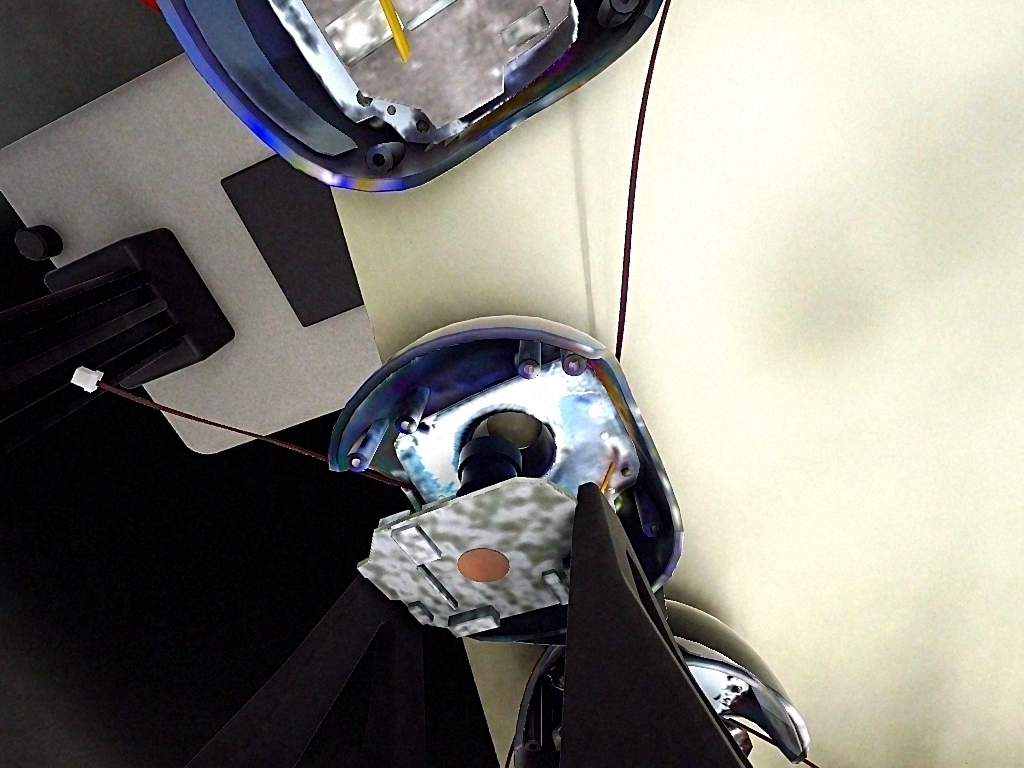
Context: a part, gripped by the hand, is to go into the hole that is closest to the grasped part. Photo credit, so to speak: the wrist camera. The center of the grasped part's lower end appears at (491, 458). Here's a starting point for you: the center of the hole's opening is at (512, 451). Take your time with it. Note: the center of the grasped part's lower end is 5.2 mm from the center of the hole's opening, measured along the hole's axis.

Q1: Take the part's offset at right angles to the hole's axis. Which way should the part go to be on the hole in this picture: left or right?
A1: right
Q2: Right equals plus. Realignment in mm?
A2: 5.4 mm
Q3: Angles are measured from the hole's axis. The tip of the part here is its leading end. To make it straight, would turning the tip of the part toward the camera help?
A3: No
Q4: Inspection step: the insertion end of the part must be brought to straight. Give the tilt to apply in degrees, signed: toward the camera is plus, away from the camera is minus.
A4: -10°
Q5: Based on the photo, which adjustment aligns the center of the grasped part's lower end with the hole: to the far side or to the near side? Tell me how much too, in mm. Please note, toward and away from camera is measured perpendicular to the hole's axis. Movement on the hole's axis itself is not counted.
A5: Far side, 0.5 mm
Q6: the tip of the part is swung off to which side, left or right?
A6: left
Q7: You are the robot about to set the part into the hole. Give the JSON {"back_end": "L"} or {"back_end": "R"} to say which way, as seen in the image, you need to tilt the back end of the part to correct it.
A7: {"back_end": "L"}
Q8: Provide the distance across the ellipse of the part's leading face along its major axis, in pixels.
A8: 62 px
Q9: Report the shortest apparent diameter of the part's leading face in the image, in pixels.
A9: 46 px
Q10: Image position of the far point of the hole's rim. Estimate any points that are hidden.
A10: (507, 488)
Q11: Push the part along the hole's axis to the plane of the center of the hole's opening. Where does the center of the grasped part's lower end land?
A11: (492, 447)
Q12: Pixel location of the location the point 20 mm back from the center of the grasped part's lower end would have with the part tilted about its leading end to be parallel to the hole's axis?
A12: (484, 505)
